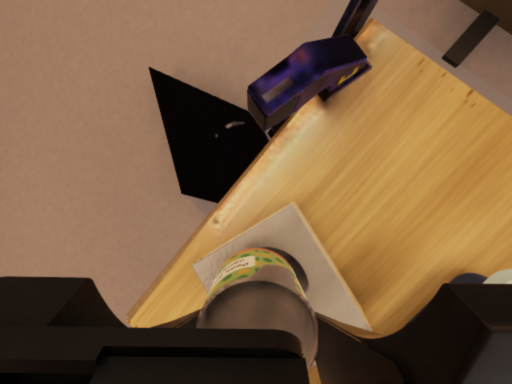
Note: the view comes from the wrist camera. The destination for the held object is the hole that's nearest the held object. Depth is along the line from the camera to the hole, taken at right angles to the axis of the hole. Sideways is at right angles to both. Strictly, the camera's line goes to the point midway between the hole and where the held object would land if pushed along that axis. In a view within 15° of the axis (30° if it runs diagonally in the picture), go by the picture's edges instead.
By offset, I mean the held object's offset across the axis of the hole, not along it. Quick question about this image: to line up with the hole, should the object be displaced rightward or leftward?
It should be displaced rightward.
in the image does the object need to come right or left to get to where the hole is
right
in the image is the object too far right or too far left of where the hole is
too far left
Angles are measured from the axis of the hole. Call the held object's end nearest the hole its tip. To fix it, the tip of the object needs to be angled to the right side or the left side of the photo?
It needs to be angled to the right side.
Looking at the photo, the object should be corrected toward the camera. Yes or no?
No
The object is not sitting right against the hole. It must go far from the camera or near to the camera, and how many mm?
Far from the camera, by 1.9 mm.
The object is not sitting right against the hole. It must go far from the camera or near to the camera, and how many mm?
Far from the camera, by 1.9 mm.
